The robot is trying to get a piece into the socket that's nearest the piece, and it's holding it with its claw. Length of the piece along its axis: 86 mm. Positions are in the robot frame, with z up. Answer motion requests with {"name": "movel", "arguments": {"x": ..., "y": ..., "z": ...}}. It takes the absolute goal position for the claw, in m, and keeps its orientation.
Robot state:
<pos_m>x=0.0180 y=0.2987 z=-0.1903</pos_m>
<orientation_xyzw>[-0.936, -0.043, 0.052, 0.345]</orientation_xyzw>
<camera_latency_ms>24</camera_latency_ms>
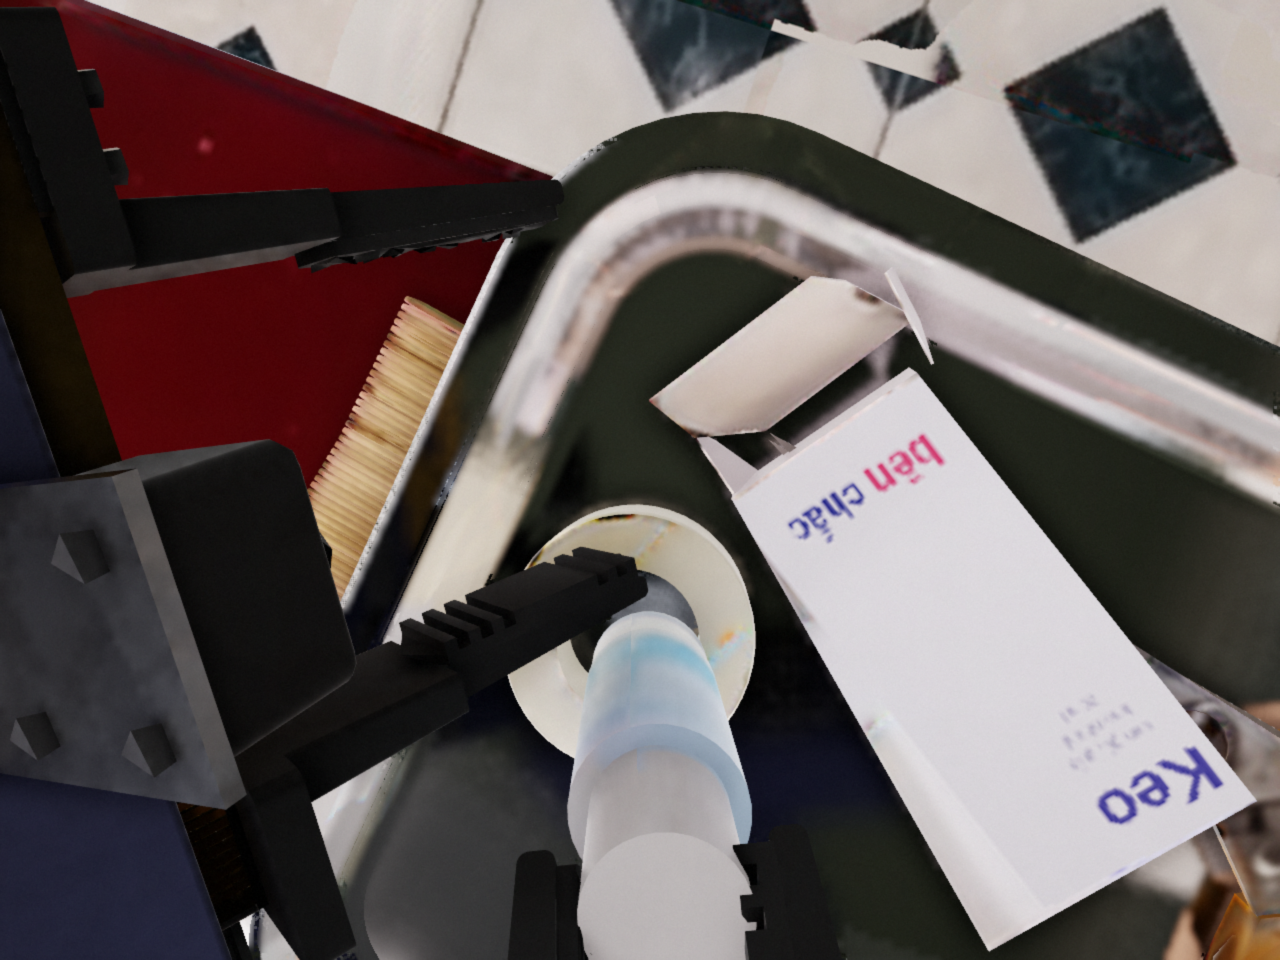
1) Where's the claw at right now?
x=0.0180 y=0.2987 z=-0.1903
